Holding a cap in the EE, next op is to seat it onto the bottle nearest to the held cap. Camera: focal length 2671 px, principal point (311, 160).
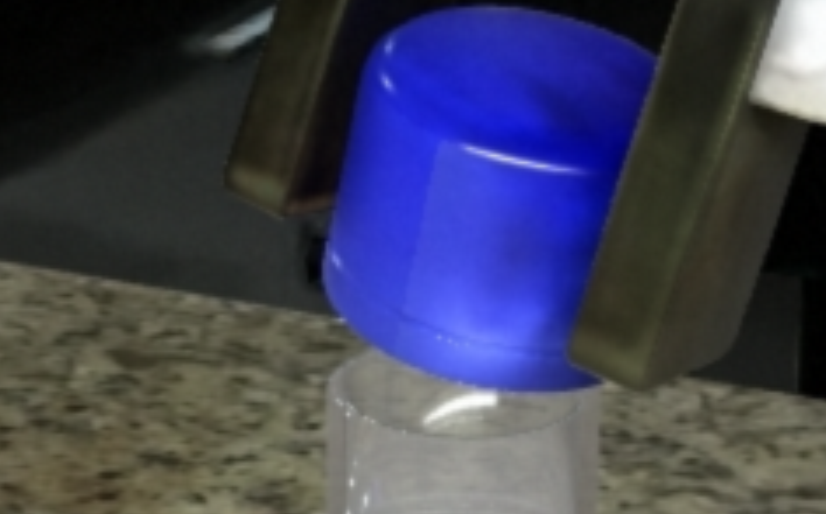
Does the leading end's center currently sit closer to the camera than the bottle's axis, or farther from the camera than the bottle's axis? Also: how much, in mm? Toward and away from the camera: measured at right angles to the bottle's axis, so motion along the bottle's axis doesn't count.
Closer, 1.5 mm
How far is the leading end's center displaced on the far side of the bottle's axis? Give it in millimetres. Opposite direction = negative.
-1.5
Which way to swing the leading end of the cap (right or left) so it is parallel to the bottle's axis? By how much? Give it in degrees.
Right, 9°
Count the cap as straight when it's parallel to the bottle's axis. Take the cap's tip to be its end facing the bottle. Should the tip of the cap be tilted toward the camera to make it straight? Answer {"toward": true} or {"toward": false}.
{"toward": true}
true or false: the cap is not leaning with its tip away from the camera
false
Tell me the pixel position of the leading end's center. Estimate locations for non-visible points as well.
(489, 298)
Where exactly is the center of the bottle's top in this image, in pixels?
(463, 387)
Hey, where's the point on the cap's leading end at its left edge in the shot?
(321, 270)
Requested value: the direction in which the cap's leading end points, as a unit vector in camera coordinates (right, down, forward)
[-0.15, 0.87, 0.48]
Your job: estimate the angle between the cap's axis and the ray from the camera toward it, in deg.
59°
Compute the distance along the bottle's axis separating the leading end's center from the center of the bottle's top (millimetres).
9.5 mm
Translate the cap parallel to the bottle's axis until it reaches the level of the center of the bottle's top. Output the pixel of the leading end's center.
(487, 394)
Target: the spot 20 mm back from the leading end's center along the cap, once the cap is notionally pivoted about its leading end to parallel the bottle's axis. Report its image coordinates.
(493, 86)
